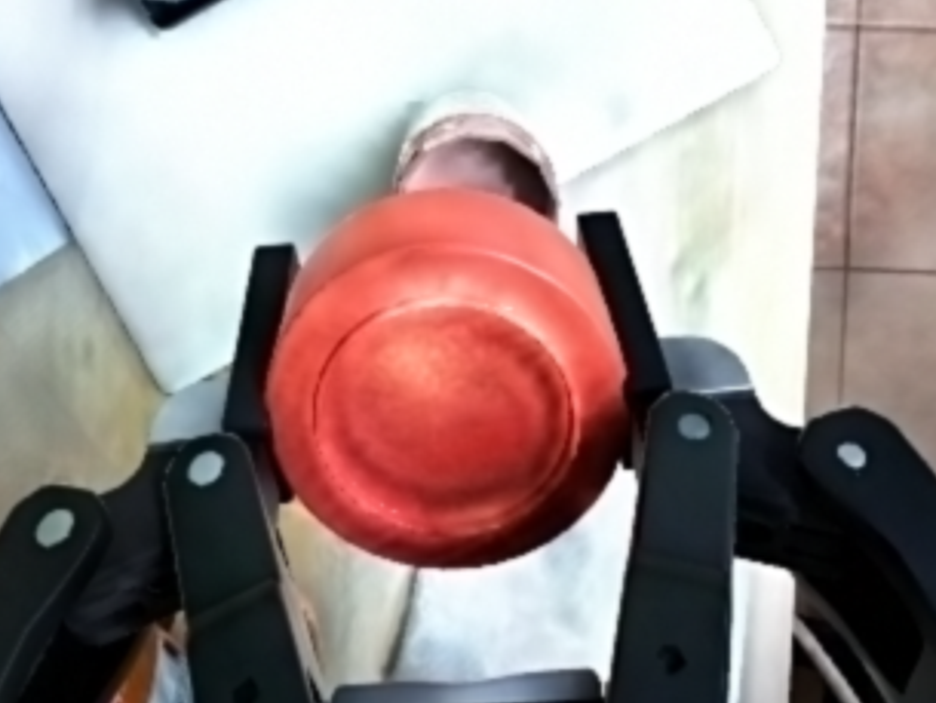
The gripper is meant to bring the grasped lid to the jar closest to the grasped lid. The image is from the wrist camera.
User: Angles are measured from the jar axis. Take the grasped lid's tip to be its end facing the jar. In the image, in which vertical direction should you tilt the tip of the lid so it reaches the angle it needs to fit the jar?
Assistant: Down
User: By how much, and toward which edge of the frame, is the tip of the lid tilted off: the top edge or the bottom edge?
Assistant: 10° toward the top edge
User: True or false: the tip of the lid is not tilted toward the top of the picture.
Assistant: False
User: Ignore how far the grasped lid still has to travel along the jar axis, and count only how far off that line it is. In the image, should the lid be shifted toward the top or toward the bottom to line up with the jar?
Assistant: Toward the bottom
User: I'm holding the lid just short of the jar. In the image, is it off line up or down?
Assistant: up
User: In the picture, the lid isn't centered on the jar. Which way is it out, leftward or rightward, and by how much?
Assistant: Leftward, 9.1 mm
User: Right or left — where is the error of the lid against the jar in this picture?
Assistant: Left
